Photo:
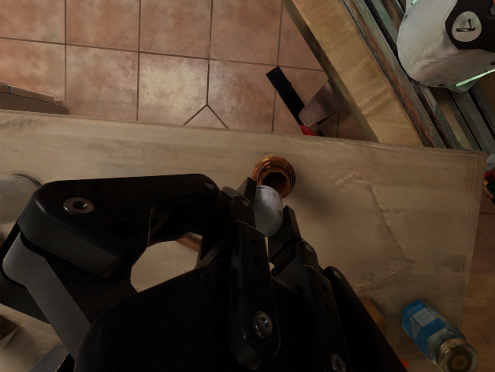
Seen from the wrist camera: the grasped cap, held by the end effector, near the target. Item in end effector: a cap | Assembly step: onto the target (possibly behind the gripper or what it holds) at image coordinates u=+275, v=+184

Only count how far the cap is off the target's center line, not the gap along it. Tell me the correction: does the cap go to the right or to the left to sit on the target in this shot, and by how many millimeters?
To the right, 10.5 millimeters
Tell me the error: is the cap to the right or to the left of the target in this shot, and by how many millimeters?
To the left, 10.5 millimeters
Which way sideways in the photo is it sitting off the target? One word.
left
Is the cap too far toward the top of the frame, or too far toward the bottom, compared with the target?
Too far toward the bottom
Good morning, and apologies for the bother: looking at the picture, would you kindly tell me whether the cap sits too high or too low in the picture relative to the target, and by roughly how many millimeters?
Too low, by 11.3 mm
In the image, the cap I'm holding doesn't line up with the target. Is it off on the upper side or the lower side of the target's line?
lower
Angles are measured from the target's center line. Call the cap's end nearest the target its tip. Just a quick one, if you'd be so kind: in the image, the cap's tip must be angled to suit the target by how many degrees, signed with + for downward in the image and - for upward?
+14.3°
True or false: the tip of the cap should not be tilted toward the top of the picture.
True
